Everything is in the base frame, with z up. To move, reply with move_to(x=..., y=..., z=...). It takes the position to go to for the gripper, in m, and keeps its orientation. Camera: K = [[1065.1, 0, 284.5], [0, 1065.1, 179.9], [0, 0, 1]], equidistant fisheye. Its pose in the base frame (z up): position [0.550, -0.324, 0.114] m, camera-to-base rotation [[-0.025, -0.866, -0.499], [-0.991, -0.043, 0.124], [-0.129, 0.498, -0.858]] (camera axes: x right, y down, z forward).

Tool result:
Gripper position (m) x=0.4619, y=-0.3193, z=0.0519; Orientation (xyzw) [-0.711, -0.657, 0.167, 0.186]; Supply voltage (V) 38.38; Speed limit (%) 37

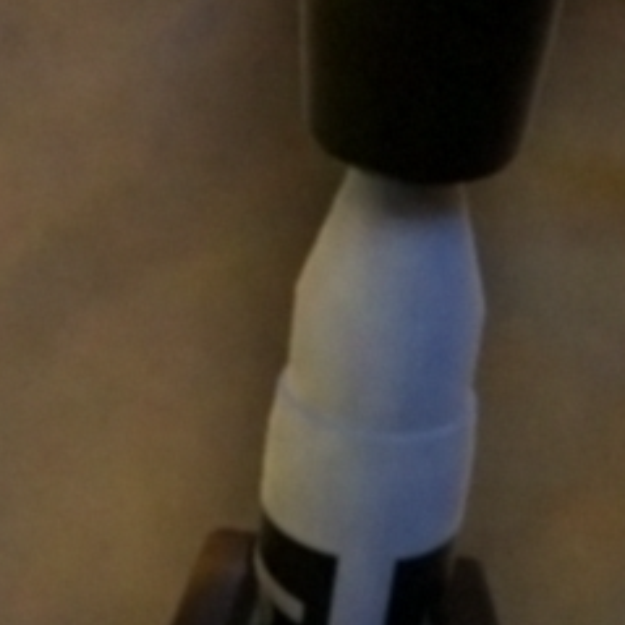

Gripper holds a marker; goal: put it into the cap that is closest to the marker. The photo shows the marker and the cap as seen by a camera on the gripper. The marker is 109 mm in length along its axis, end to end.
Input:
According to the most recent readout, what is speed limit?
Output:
37%
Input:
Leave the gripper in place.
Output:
move_to(x=0.4619, y=-0.3193, z=0.0519)
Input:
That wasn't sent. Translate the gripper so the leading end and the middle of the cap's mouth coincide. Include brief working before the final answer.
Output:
Now at x=0.4619, y=-0.3193, z=0.0519
Move by x=0.0034, y=-0.0004, z=0.0001
x: 0.4619 + 0.0034 = 0.4653
y: -0.3193 - 0.0004 = -0.3197
z: 0.0519 + 0.0001 = 0.0520
Answer: move_to(x=0.4653, y=-0.3197, z=0.0520)
